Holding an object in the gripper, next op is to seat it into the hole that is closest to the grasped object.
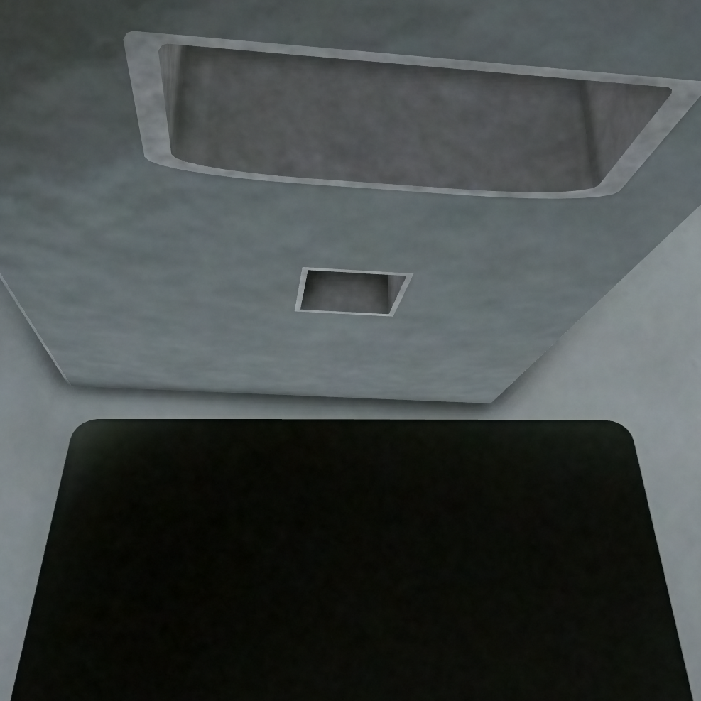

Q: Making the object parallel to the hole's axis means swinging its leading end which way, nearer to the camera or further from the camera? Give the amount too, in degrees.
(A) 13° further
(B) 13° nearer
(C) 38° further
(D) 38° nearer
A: B

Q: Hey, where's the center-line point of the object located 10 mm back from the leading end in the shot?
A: (349, 592)

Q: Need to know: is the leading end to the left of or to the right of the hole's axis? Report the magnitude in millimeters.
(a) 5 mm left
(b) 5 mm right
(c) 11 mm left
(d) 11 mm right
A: a

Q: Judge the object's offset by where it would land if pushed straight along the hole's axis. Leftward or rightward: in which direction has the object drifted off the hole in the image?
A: Leftward

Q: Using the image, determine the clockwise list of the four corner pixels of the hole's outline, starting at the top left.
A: (156, 42), (675, 88), (588, 198), (173, 168)

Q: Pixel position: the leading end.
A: (350, 462)

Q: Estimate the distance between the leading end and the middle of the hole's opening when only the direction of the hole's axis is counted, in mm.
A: 28 mm

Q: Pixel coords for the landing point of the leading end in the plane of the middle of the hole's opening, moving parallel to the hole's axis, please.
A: (350, 149)

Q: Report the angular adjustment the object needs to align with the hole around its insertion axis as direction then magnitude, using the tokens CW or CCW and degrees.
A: CW 9

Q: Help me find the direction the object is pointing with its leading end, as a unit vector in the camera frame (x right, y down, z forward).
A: [0.01, -0.83, 0.56]

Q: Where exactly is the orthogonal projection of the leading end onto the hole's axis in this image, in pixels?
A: (413, 454)

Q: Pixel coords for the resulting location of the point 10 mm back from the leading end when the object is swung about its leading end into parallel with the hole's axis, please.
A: (350, 598)

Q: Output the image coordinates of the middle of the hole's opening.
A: (404, 131)

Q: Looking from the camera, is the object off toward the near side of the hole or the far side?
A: Far side

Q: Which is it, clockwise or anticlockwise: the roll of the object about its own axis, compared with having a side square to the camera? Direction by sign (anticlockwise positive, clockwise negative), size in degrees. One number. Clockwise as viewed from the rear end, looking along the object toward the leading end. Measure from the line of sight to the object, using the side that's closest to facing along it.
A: 1

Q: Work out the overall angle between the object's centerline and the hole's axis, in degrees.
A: 13°
